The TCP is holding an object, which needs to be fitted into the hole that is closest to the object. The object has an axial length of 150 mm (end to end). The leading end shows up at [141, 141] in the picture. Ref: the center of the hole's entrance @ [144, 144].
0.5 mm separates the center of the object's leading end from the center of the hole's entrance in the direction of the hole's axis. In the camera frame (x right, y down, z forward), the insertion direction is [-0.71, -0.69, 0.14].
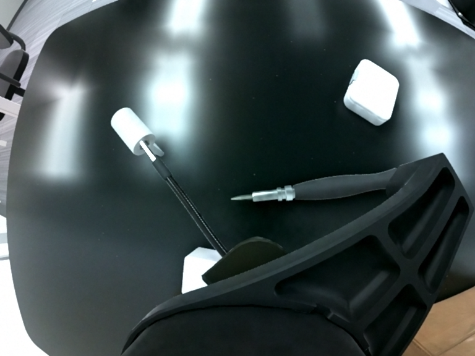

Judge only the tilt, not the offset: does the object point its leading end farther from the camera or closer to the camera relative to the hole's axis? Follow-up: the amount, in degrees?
2.2 degrees farther
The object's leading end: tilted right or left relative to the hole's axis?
Right
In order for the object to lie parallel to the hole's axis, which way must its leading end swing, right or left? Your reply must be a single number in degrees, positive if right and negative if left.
-4.8
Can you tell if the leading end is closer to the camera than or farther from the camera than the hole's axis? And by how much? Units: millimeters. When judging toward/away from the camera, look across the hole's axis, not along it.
7.7 mm closer
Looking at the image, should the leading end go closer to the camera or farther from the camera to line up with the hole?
Farther
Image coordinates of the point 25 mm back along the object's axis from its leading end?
[159, 166]
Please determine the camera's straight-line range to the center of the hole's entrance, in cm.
16.6 cm
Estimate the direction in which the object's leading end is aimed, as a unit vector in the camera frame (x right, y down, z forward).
[-0.66, -0.73, 0.19]
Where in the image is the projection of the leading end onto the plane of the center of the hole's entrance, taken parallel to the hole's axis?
[140, 140]
